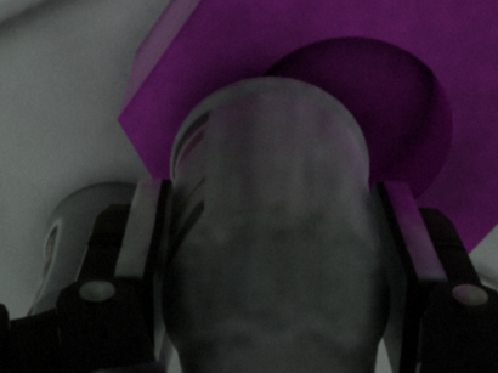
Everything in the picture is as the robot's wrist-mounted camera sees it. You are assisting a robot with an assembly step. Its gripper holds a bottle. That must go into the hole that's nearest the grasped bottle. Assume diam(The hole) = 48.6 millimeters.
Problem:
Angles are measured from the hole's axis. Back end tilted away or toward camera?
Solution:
toward
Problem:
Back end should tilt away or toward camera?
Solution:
away
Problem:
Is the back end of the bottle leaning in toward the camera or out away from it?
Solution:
toward
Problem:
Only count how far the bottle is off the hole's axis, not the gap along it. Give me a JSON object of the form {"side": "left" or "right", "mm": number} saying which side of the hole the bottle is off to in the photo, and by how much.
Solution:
{"side": "left", "mm": 18}
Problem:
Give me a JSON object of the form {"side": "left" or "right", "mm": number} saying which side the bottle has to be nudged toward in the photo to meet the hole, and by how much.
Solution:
{"side": "right", "mm": 18}
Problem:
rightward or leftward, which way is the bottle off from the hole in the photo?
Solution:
leftward
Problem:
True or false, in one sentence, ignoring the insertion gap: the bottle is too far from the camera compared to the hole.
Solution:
True, it is too far from the camera.
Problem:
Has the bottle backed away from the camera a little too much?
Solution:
Yes
